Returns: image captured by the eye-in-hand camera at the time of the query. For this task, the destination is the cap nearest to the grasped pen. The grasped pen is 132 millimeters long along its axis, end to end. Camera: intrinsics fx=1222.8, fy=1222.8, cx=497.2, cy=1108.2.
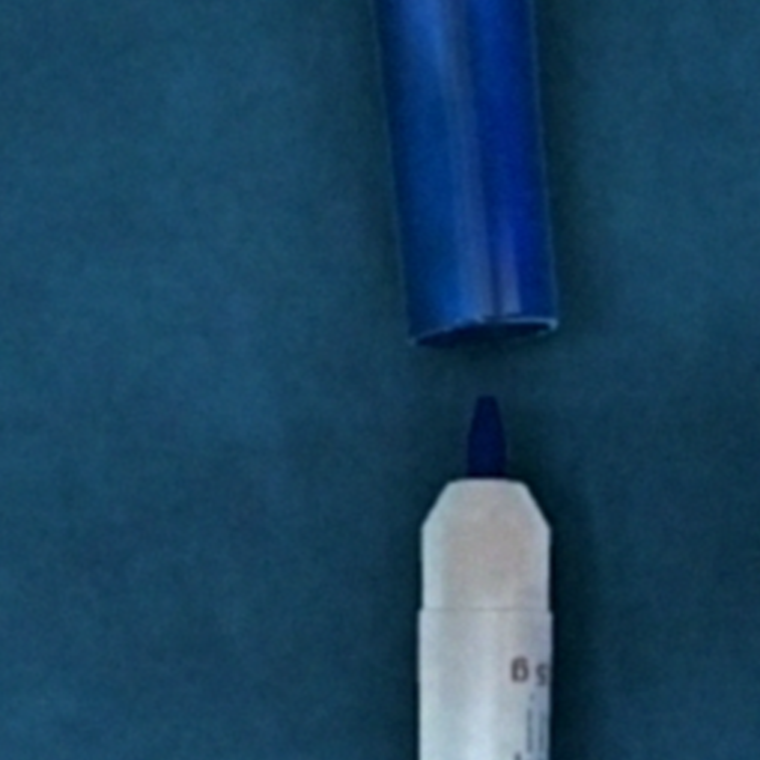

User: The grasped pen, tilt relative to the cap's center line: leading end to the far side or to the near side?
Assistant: Far side
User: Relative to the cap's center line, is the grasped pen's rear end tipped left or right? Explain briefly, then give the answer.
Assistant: Leading end at (486, 398)
30 mm back along its center line: (484, 710)
If it were straight, that would be at (516, 706)
The difference has a component of 31.6 px left
At about 9.07 px/mm, that's 31.6 / 9.07 = 3.5 mm
Its rear end leans asin(3.5 / 30) = 7° that way, so its leading end points right
Answer: Left
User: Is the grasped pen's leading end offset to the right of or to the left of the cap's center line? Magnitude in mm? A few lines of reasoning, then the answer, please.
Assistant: Leading end at (486, 398), cap at (483, 334)
Gap along the axis ≈ 5.5 mm
Pushed straight in, it lands at (480, 335)
Its miss has a component of 2.2 px left
Scale that way ≈ 10.08 px/mm
Offset = 2.2 / 10.08 = 0.2 mm
Answer: 0.2 mm left
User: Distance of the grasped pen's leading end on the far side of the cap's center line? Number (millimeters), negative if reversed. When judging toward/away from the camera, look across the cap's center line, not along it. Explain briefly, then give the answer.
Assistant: Leading end at (486, 398), cap at (483, 334)
Gap along the axis ≈ 5.5 mm
Pushed straight in, it lands at (480, 335)
Its miss has a component of 0.2 px to the near side
Scale that way ≈ 1.48 px/mm
Offset = 0.2 / 1.48 = 0.1 mm
Answer: -0.1
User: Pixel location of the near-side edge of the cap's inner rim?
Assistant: (482, 324)
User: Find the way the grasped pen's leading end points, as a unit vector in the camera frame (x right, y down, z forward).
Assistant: [0.01, -0.95, -0.32]
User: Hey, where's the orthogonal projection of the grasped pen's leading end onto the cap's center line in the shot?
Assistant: (489, 398)
